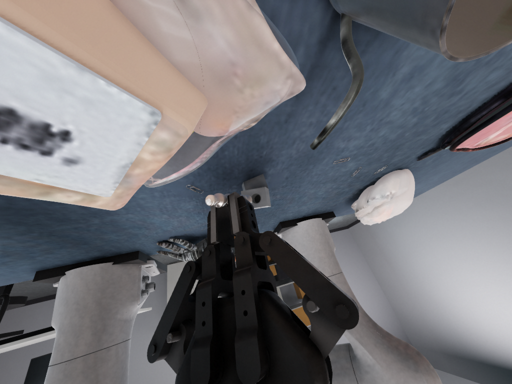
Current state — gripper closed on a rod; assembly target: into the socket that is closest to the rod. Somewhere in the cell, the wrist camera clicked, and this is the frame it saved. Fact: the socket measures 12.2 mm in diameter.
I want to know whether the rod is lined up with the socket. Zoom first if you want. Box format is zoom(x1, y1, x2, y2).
zoom(220, 140, 320, 240)
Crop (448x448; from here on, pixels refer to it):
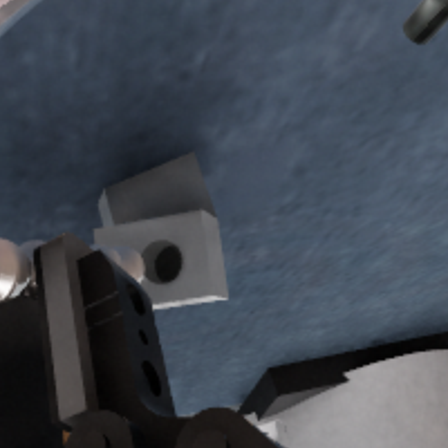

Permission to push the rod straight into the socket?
No. Tilt the rod's back end 4° up in the image, pivoting on its leading end. Shift the rod 0.40 cm up in the image and 0.54 cm closer to the camera. Then slide it straight in.

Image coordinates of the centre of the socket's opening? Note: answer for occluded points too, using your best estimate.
x=161, y=262

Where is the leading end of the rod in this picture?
x=124, y=268

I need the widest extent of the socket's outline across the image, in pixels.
44

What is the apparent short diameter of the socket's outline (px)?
42

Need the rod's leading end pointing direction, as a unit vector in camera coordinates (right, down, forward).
[0.30, 0.04, 0.95]

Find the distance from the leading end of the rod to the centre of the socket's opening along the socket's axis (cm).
1.26

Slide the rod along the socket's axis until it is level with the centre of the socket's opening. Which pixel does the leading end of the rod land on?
x=139, y=271

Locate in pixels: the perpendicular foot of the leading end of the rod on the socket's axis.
x=147, y=258

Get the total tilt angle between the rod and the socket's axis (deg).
4
